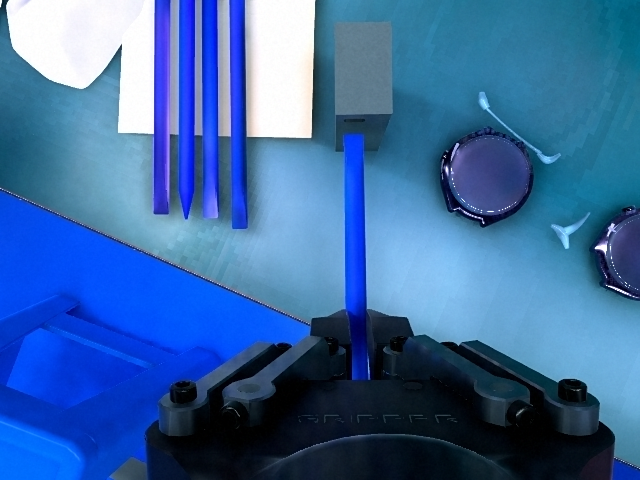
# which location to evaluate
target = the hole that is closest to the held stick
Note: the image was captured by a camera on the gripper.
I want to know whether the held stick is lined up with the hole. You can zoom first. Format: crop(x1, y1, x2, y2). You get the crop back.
crop(300, 90, 410, 200)
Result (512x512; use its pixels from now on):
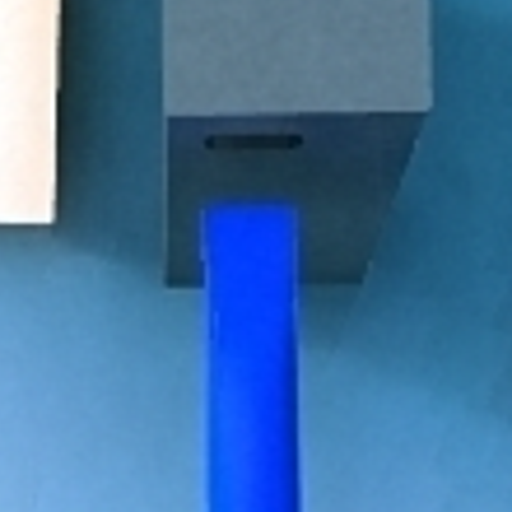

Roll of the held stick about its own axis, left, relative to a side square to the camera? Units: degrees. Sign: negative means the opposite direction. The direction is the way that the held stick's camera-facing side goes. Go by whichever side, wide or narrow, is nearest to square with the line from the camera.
0

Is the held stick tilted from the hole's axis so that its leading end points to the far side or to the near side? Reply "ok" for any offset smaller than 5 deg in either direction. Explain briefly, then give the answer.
If it were straight, the held stick would be seen about 78° from end-on
It's seen about 64° from end-on
Its tail end leans 78 - 64 = 14° to the near side, so its leading end points to the far side
Answer: Far side

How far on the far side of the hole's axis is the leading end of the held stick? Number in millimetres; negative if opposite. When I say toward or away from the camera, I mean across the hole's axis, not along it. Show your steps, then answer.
Leading end at [249, 206], hole at [253, 142]
Gap along the axis ≈ 5.5 mm
Pushed straight in, it lands at [248, 147]
Its miss has a component of 4.9 px to the far side
Scale that way ≈ 2.62 px/mm
Offset = 4.9 / 2.62 = 1.9 mm
Answer: +1.9
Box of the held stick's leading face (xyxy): [203, 202, 295, 211]
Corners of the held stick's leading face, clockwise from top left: [203, 205], [295, 202], [295, 208], [203, 211]
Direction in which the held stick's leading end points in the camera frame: [0.00, -0.96, 0.27]
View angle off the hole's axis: 76 deg
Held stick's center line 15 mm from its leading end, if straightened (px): [251, 370]
